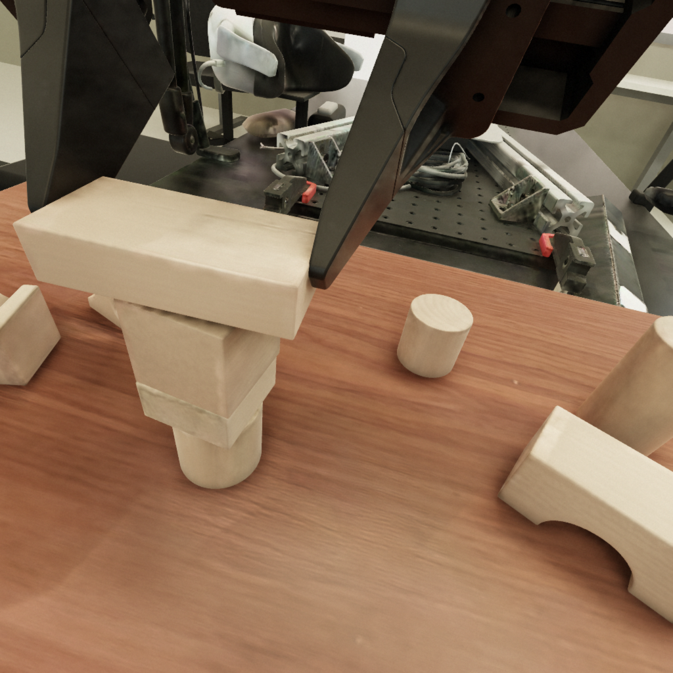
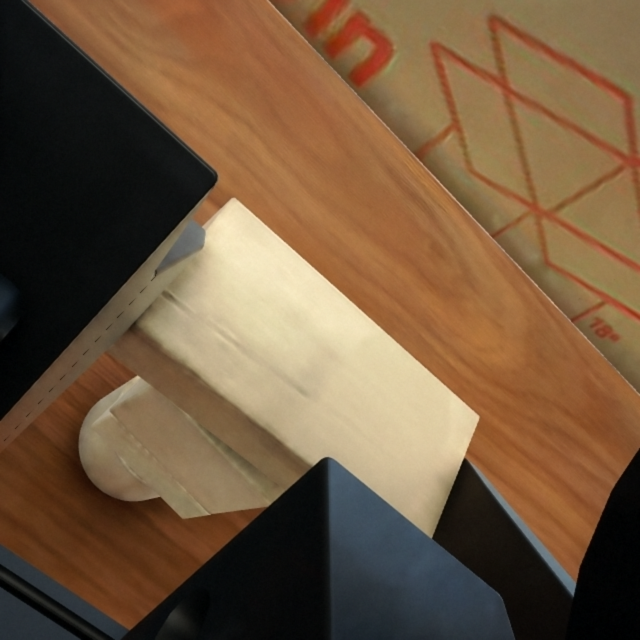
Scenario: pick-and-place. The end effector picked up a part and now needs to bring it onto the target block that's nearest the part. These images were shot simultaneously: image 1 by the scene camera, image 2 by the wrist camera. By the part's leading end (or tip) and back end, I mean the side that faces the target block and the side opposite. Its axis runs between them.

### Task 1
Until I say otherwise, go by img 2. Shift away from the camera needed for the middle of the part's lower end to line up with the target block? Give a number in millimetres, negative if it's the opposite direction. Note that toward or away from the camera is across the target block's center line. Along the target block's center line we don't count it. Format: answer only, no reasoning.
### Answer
-2

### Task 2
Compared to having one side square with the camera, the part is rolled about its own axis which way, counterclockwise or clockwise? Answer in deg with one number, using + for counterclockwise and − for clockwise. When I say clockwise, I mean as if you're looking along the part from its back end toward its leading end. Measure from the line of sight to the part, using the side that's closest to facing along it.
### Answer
32.9

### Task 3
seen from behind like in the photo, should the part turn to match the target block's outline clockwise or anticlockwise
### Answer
clockwise

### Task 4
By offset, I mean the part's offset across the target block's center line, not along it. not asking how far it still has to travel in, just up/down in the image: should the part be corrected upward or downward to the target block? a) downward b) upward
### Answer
b

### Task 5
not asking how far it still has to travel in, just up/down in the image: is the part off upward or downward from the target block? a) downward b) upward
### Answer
a

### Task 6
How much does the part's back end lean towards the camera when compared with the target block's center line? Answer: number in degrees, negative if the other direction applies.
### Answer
-1.0

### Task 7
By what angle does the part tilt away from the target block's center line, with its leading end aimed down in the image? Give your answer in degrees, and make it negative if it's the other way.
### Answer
0.7

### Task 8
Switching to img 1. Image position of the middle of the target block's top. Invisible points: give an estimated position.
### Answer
(205, 286)

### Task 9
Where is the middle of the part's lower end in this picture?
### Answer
(192, 276)

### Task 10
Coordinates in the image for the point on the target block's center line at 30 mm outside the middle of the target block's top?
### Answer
(192, 162)

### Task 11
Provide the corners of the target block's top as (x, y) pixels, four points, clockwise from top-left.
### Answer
(110, 298), (189, 245), (285, 275), (226, 339)

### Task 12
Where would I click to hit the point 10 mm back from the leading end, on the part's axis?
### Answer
(187, 240)

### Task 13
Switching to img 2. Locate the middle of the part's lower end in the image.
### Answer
(286, 394)

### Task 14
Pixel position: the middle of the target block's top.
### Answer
(267, 388)

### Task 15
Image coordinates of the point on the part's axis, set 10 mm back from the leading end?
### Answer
(316, 382)

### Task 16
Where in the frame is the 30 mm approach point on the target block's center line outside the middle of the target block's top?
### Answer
(363, 348)

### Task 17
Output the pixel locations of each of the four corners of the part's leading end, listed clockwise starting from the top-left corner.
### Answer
(198, 229), (431, 430), (374, 560), (103, 350)

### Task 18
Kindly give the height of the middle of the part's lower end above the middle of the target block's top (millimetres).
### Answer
2

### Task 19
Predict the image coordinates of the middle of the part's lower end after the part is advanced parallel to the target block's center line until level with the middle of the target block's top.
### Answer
(280, 397)

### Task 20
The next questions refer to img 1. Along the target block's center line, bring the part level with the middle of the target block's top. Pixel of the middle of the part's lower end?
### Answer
(193, 284)

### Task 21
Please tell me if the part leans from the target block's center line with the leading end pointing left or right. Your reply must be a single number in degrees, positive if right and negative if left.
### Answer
0.6
